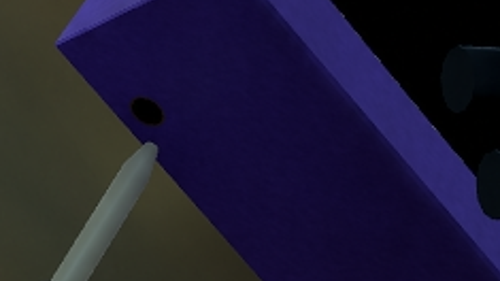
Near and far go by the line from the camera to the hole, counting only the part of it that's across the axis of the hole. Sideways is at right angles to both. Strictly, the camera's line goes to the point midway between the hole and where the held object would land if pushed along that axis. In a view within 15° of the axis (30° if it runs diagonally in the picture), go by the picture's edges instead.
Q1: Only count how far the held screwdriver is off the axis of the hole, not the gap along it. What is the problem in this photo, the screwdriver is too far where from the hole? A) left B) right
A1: B
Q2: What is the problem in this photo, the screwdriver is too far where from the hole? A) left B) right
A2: B
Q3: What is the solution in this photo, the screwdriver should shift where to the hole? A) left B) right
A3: A
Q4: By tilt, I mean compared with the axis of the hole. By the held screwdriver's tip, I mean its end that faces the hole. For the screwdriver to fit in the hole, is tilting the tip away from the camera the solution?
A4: Yes
